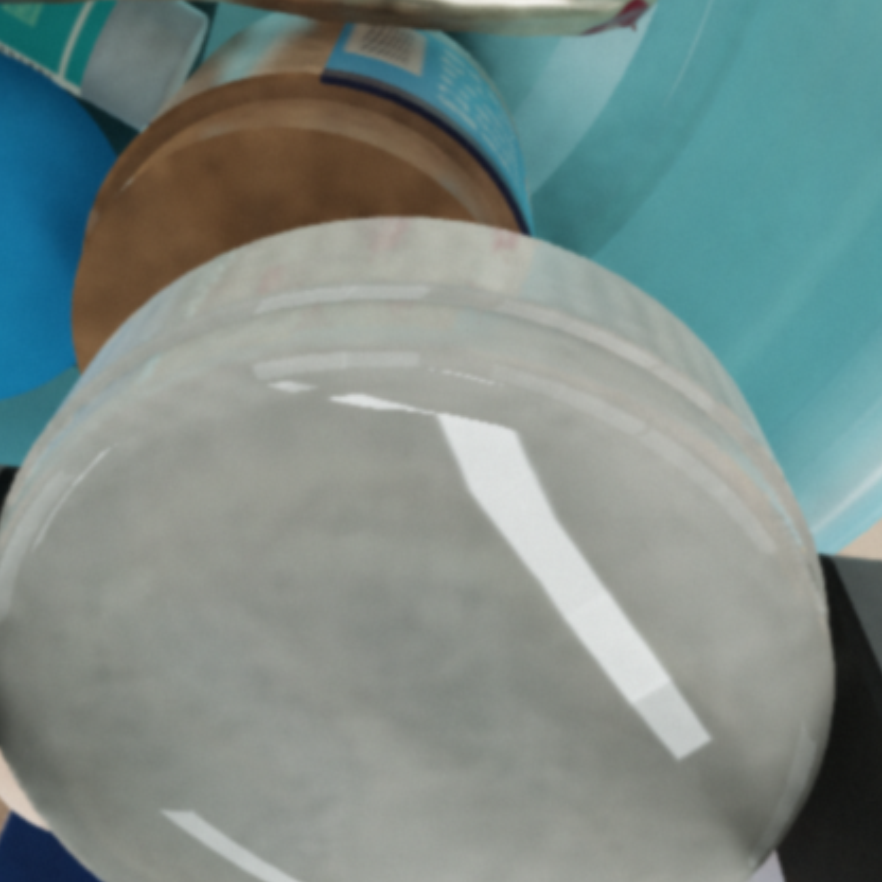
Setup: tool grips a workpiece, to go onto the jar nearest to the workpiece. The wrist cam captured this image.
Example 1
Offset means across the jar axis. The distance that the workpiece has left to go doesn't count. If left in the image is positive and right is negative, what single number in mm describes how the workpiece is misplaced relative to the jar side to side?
-16.6 mm
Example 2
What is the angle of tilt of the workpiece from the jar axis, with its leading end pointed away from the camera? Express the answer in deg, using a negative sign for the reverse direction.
3
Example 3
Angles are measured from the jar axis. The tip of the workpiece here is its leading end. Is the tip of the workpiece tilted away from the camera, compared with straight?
Yes
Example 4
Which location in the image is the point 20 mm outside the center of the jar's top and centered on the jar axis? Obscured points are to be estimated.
(268, 430)
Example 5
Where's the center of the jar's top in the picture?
(292, 353)
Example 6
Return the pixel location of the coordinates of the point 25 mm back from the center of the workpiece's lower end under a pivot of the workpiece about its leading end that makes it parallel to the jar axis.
(379, 768)
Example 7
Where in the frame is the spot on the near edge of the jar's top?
(329, 128)
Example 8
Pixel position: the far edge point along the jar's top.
(263, 531)
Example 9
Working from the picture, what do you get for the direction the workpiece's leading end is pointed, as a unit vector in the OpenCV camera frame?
[0.12, -0.50, 0.86]
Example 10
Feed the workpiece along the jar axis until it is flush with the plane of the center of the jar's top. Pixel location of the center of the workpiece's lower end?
(419, 346)
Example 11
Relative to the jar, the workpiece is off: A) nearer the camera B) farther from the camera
A
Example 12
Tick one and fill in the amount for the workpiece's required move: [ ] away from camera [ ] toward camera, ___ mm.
Away from camera, 4.9 mm
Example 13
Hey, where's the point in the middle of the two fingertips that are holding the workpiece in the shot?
(396, 579)
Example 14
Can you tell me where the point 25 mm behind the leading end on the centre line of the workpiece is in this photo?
(382, 757)
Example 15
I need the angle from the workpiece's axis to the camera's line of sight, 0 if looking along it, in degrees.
37 deg
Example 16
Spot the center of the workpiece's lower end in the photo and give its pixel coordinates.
(398, 564)
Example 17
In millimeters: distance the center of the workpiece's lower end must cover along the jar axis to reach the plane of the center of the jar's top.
46.1 mm
